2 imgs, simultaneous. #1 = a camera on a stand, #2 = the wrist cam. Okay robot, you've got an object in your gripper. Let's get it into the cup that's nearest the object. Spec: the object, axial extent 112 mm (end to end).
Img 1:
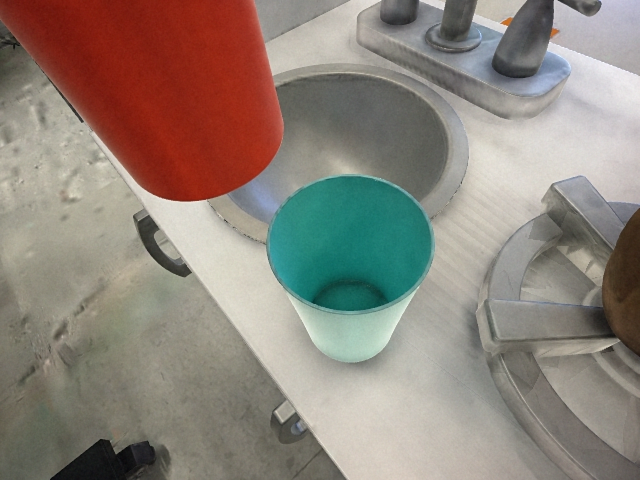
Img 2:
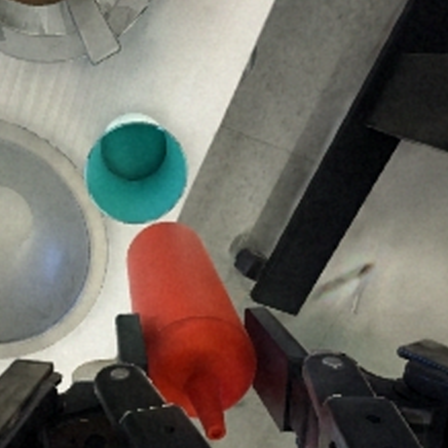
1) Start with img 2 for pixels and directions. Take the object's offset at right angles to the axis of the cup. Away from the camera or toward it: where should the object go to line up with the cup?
Toward it
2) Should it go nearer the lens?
Yes
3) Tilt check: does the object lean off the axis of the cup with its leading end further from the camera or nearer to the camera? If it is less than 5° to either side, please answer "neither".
neither
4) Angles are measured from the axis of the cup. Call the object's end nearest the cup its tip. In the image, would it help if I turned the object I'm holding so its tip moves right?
Yes
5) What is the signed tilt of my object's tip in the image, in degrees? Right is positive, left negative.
-2°
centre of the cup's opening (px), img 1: (348,235)
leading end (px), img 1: (208,143)
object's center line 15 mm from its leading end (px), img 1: (178,82)
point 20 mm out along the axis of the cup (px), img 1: (348,189)
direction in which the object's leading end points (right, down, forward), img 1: [0.11, 0.52, 0.85]
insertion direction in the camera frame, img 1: [0.07, 0.55, 0.83]
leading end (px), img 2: (165,257)
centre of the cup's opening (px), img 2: (136,174)
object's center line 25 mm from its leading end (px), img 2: (172,282)
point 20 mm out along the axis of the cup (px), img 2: (137,185)
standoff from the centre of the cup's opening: 34.5 mm
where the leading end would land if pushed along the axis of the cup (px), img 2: (160,231)
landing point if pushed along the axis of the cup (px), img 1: (246,231)
